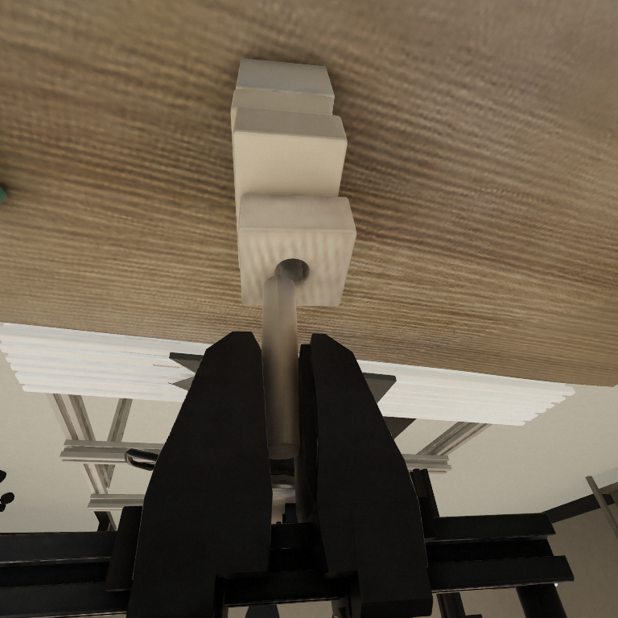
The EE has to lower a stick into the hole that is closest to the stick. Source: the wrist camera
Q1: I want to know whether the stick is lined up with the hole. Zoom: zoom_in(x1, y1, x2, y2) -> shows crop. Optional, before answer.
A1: zoom_in(180, 220, 350, 390)
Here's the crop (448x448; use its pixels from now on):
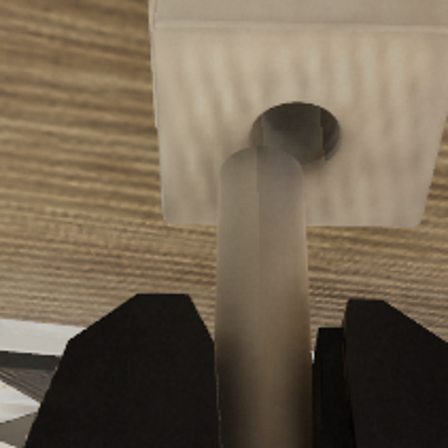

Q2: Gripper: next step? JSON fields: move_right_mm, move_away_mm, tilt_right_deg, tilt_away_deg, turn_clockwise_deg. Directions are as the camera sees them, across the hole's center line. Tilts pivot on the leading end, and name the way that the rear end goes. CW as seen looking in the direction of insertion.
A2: {"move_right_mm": 3.9, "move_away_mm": -4.9, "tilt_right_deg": 0, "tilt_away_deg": -1, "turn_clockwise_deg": 0}

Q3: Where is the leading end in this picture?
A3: [261, 174]

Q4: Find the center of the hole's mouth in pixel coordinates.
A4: [295, 139]

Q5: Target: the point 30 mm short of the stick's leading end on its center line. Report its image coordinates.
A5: [263, 413]

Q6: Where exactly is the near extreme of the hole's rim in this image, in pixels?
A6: [295, 105]

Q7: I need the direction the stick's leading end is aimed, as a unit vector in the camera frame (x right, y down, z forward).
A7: [-0.06, -0.76, 0.65]

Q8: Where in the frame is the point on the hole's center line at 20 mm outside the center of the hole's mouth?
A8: [303, 286]

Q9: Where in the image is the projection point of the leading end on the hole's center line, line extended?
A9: [296, 141]

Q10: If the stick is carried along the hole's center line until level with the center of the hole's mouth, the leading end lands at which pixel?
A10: [261, 172]
